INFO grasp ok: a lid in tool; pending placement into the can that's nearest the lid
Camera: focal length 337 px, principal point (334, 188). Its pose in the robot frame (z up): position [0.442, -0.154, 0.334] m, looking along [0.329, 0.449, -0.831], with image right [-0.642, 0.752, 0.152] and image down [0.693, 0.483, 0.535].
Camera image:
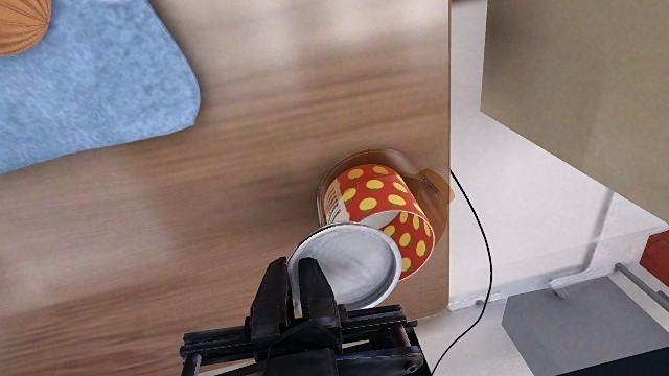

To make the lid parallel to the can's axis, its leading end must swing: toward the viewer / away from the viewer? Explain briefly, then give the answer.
Leading end at (342, 263)
10 mm back along its center line: (345, 275)
If it were straight, that would be at (345, 276)
The difference has a component of 1.0 px toward the viewer
At about 1.24 px/mm, that's 1.0 / 1.24 = 0.8 mm
Its back end leans asin(0.8 / 10) = 5° that way, so its leading end points away from the viewer
So: Toward
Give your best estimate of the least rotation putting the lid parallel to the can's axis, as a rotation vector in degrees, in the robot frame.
[-3, 3, 0]
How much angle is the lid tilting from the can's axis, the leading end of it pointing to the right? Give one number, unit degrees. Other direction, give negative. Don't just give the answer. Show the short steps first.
Leading end at (342, 263)
10 mm back along its center line: (345, 275)
If it were straight, that would be at (345, 276)
The difference has a component of 0.3 px to the right
At about 1.8 px/mm, that's 0.3 / 1.8 = 0.2 mm
Its back end leans asin(0.2 / 10) = 1° that way, so its leading end points to the left
So: -1
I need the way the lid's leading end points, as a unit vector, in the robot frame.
[0.06, 0.06, -1.00]
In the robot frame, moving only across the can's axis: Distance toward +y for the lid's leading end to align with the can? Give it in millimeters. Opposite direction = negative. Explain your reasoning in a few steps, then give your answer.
Move to the right ≈ 26.7 mm, along [-0.83, 0.56, 0.00]
Move away from the viewer ≈ 6.6 mm, along [0.56, 0.83, 0.00]
y: 26.7 × 0.56 + 6.6 × 0.83 = 20.4 mm
So: 20.4
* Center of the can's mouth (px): (385, 251)
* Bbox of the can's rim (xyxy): [337, 211, 433, 285]
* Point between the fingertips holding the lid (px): (293, 270)
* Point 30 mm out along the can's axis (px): (401, 290)
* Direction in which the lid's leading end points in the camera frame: [-0.15, -0.46, 0.87]
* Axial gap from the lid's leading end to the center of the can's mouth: 5.2 mm
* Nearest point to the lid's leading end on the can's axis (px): (388, 257)
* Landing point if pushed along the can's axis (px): (340, 256)
